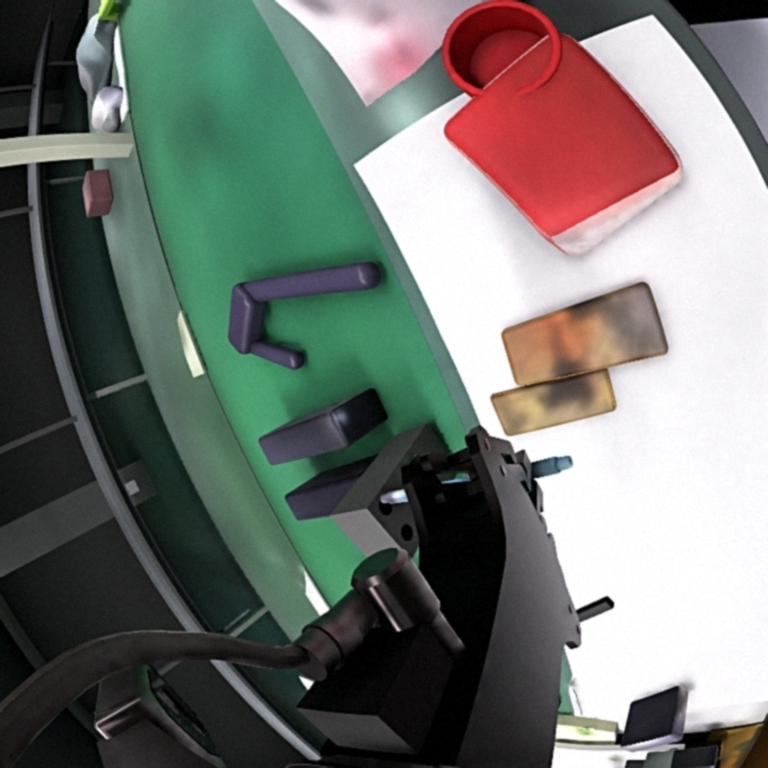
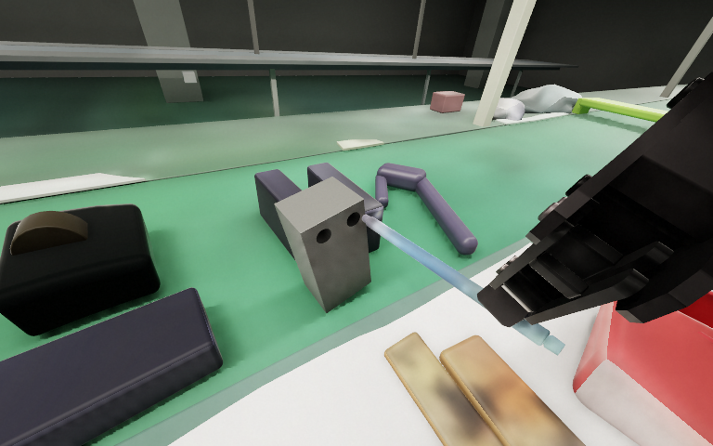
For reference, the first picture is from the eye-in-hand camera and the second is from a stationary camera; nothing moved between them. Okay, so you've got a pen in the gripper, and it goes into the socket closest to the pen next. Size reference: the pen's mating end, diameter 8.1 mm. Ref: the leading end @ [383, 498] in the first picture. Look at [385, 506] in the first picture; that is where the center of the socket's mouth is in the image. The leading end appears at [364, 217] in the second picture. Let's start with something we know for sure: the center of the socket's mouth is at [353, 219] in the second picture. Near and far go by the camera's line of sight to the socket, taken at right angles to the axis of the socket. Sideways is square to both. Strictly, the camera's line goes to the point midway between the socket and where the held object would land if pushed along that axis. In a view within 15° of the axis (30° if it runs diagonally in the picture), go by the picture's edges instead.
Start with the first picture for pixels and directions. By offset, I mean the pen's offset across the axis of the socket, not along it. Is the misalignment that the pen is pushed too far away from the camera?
No
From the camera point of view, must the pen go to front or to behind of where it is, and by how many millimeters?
To behind, 4 mm
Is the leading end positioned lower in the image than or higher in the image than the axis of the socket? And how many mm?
higher, 6 mm
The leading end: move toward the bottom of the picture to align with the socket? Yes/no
yes
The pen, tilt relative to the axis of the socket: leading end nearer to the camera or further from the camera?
further
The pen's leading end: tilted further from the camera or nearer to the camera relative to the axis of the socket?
further
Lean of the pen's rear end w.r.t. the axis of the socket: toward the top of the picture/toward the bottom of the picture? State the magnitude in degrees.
down, 3°
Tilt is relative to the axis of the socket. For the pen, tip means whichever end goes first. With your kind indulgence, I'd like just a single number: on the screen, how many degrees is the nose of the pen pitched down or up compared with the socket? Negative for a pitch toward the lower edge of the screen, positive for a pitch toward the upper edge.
+3°
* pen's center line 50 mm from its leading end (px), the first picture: [438, 489]
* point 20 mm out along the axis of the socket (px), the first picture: [406, 502]
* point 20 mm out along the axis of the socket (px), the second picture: [370, 233]
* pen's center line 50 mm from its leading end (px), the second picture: [413, 250]
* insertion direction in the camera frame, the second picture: [-0.60, -0.50, 0.63]
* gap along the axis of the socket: 4 mm
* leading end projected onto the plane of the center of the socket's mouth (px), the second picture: [361, 214]
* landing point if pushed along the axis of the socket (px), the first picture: [379, 499]
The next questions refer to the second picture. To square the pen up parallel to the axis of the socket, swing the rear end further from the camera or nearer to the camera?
further
